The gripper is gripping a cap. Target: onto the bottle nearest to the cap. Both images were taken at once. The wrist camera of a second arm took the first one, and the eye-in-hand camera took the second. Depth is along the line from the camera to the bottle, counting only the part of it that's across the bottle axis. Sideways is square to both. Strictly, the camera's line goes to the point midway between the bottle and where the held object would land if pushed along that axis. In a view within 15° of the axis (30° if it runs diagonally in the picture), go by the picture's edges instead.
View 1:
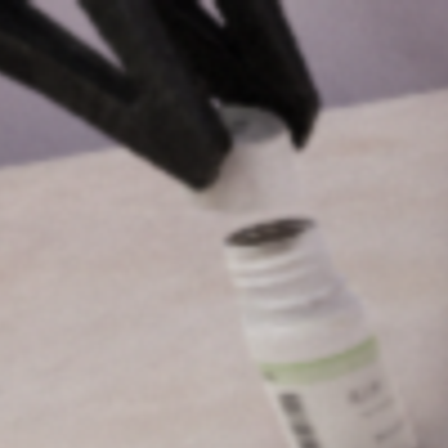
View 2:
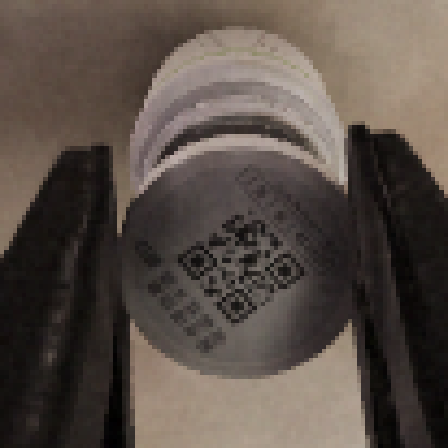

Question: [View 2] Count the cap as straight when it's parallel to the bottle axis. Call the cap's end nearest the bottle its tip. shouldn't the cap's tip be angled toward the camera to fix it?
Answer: yes
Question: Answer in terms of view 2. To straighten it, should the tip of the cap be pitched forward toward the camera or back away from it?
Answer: The tip should be pitched forward toward the camera.
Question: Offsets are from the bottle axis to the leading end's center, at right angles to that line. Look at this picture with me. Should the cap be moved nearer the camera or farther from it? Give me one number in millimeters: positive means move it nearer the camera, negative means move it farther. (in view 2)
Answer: +3.1 mm
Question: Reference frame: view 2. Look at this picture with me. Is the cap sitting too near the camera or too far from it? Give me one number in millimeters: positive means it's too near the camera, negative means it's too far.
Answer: -3.1 mm
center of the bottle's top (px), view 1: (269, 232)
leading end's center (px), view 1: (243, 190)
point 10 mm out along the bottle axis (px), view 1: (247, 177)
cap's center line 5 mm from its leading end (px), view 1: (235, 162)
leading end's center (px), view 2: (241, 246)
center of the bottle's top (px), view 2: (240, 201)
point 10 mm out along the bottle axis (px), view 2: (240, 229)
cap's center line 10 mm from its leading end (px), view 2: (241, 263)
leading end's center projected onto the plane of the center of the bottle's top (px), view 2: (240, 224)
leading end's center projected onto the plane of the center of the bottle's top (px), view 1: (260, 231)
